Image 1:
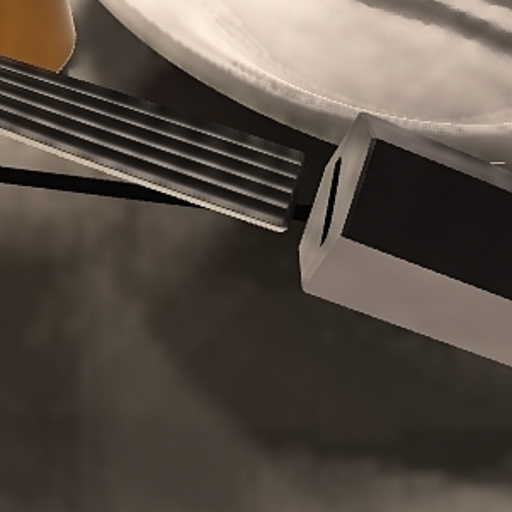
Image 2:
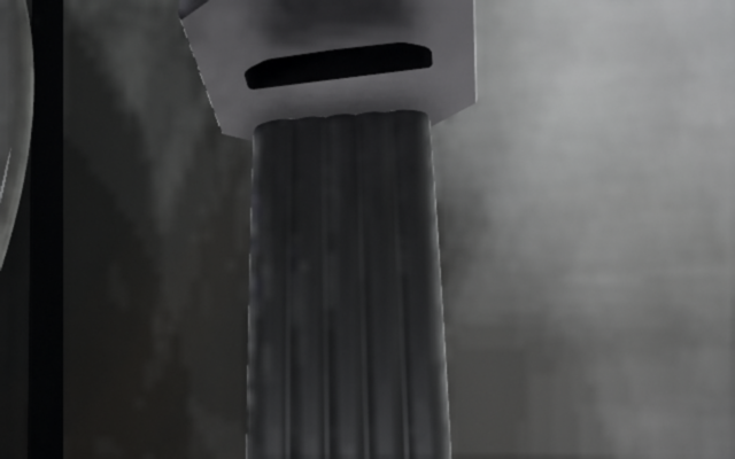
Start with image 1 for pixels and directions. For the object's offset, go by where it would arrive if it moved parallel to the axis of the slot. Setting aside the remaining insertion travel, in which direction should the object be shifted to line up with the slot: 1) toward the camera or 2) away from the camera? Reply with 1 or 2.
1

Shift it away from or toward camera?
Toward

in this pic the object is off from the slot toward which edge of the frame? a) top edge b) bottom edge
b

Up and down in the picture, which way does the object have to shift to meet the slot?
Up

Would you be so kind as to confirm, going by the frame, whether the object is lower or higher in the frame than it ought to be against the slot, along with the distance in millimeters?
Lower, 1 mm

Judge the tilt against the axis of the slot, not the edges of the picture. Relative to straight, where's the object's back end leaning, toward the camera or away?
It's leaning away from the camera.

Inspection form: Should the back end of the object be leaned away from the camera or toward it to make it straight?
The back end should be leaned 6° toward the camera.

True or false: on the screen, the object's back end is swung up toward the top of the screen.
False

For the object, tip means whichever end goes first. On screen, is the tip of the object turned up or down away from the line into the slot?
up

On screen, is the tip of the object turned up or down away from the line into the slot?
up
